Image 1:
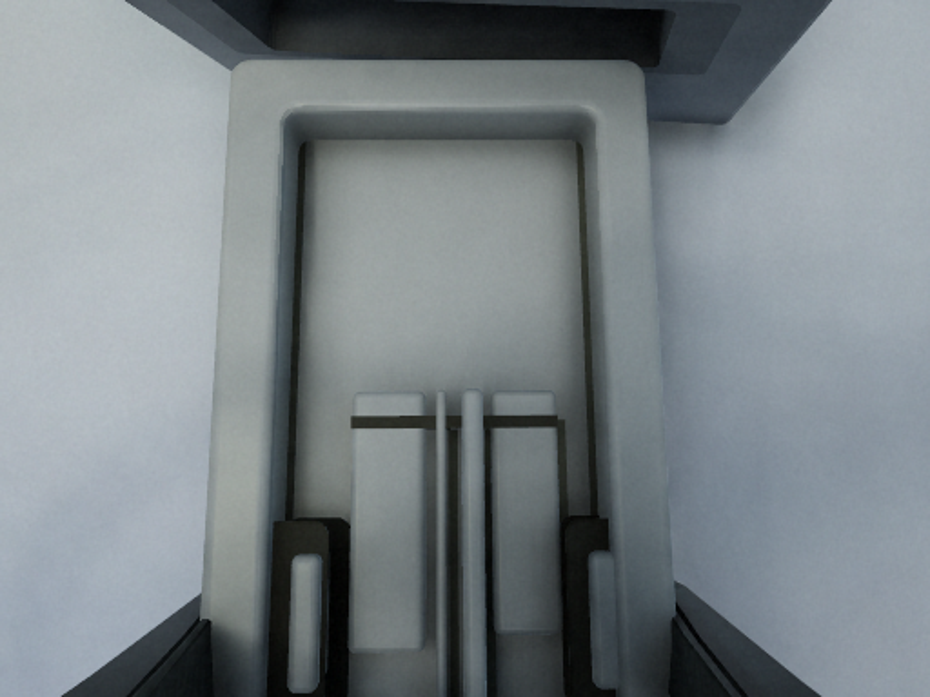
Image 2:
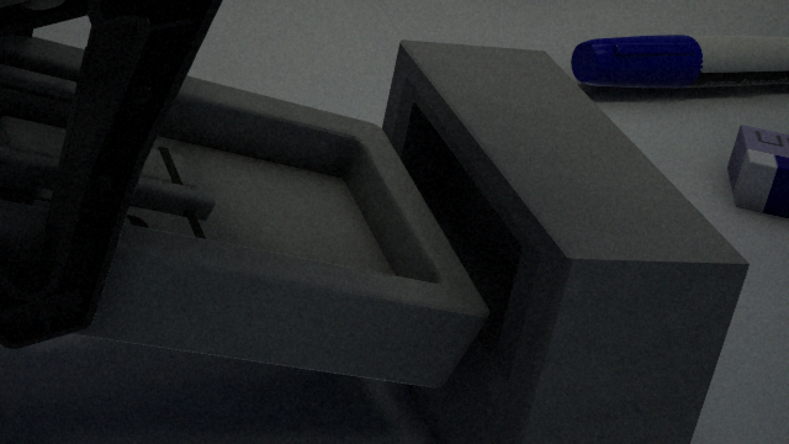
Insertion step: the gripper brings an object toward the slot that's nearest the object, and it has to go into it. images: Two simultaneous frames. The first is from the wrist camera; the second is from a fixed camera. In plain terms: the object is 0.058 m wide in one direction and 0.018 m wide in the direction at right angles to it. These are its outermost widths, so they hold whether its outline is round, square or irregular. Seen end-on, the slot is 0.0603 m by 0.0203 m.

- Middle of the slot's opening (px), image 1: (443, 33)
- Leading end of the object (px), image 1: (439, 91)
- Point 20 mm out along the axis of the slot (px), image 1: (430, 178)
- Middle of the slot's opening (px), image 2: (451, 216)
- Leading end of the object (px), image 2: (412, 250)
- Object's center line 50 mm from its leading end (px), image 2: (175, 202)
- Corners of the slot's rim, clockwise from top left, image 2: (413, 100), (522, 247), (495, 350), (393, 191)
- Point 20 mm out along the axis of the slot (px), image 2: (349, 212)
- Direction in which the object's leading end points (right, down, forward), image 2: [0.81, 0.18, 0.56]
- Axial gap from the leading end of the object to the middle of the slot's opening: 5.5 mm
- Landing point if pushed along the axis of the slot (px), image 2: (439, 251)
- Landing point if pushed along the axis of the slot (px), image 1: (443, 54)
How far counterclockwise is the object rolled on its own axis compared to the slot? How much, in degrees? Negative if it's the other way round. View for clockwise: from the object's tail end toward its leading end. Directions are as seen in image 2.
-9
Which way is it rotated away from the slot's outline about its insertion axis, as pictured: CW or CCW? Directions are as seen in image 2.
CW
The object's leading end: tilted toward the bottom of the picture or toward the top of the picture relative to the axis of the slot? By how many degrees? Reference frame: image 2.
Down, 8°
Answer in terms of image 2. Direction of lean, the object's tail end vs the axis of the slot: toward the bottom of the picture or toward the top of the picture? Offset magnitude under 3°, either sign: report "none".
Up
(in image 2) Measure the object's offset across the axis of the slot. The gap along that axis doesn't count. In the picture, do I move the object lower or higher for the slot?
Move it higher in the picture.
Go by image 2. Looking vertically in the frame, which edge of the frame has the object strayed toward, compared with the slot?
The bottom edge
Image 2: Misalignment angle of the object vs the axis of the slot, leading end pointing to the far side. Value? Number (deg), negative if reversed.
14
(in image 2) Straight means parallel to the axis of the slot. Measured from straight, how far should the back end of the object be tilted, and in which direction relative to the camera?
14°, away from the camera
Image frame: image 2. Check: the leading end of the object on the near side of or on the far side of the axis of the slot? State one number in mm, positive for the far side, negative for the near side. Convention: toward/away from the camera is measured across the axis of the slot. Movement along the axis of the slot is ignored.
5.4
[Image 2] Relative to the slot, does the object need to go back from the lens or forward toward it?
Forward toward the lens, 5.4 mm.
